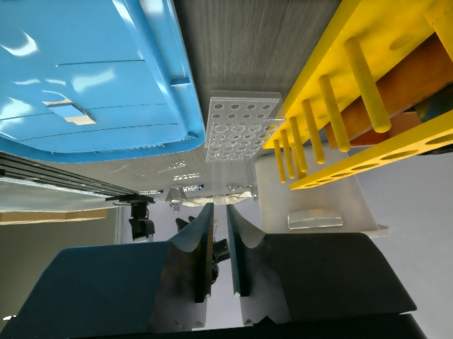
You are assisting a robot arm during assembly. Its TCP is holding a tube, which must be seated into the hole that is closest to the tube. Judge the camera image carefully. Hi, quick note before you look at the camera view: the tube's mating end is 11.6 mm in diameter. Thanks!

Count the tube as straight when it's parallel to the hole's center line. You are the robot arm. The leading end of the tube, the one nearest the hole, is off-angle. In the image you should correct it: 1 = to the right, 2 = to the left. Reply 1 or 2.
2
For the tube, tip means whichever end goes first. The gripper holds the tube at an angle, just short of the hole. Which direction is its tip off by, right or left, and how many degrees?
Right, 3 degrees
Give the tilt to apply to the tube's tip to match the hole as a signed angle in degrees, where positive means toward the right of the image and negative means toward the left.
-3°
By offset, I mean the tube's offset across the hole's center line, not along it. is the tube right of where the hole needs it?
no
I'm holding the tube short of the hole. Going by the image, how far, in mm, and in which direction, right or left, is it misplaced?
6.2 mm, left
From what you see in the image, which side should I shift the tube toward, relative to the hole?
The right
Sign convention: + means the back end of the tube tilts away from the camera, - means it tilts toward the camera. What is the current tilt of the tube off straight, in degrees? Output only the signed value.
-10
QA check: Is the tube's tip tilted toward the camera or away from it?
The tip is tilted 10° away from the camera.
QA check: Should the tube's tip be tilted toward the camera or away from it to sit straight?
The tip should be tilted 10° toward the camera.
